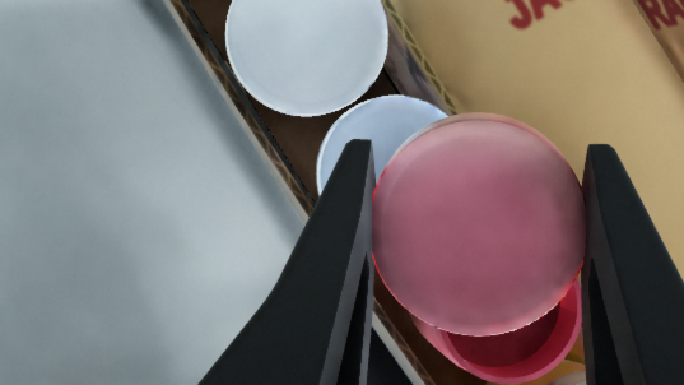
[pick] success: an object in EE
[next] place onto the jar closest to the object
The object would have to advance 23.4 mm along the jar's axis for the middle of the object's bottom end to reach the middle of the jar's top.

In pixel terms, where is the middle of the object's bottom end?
[477, 217]

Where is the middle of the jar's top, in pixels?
[511, 308]

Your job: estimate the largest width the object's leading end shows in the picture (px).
211

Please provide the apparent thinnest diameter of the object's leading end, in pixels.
206

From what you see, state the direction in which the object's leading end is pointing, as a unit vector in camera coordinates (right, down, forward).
[0.05, -0.09, 0.99]

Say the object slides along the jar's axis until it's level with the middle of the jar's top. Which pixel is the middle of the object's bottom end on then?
[444, 209]

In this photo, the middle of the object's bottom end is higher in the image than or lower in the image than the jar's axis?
higher

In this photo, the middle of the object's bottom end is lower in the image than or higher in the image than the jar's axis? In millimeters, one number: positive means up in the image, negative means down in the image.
16.5

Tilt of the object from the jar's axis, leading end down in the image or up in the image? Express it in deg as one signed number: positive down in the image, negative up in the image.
-7

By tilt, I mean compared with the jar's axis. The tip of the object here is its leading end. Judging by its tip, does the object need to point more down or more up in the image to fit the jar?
down

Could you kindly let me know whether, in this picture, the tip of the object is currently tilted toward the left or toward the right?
The tip is tilted toward the right.

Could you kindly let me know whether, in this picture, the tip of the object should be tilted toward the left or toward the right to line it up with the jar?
The tip should be tilted toward the left.
